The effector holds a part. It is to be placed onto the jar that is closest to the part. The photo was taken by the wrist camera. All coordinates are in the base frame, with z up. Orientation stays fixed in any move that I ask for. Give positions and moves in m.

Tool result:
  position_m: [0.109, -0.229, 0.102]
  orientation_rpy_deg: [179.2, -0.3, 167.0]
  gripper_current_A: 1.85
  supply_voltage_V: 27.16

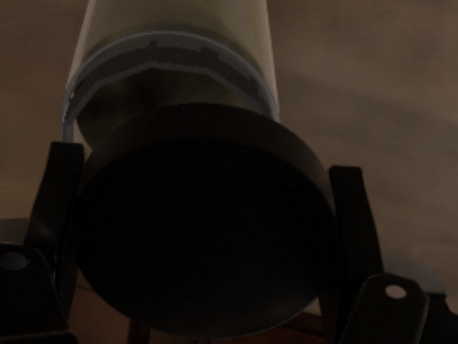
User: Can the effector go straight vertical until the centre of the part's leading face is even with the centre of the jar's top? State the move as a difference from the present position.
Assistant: [0.000, 0.000, -0.011]
